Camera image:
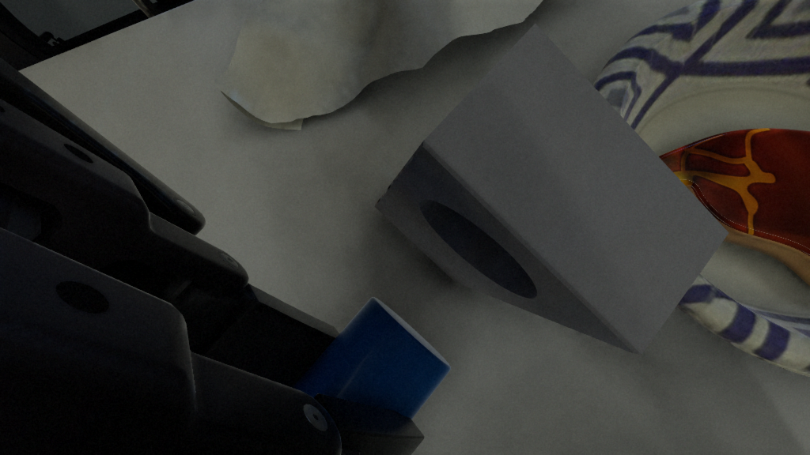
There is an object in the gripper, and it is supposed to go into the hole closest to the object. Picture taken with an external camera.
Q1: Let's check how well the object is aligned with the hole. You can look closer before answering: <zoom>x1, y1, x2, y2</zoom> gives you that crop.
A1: <zoom>290, 80, 660, 450</zoom>
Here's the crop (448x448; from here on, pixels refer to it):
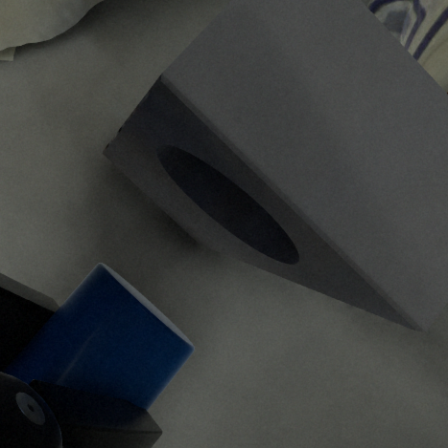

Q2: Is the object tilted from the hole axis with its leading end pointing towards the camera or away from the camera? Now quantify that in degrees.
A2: away, 1 degree

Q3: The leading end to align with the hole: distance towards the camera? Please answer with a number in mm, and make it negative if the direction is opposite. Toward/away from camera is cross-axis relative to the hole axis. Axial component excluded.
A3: 19.2

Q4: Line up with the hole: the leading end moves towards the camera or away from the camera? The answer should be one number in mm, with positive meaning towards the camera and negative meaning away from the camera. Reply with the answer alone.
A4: 19.2
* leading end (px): (146, 302)
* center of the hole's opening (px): (221, 205)
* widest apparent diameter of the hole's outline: 182 px
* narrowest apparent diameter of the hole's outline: 41 px
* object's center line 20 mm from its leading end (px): (88, 373)
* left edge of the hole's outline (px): (156, 151)
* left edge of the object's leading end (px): (100, 261)
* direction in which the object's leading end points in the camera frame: [0.66, -0.74, 0.16]
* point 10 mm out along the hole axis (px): (188, 243)
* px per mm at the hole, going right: 5.3
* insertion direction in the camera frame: [0.67, -0.73, 0.14]
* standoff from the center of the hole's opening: 24.7 mm
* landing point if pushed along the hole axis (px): (215, 223)
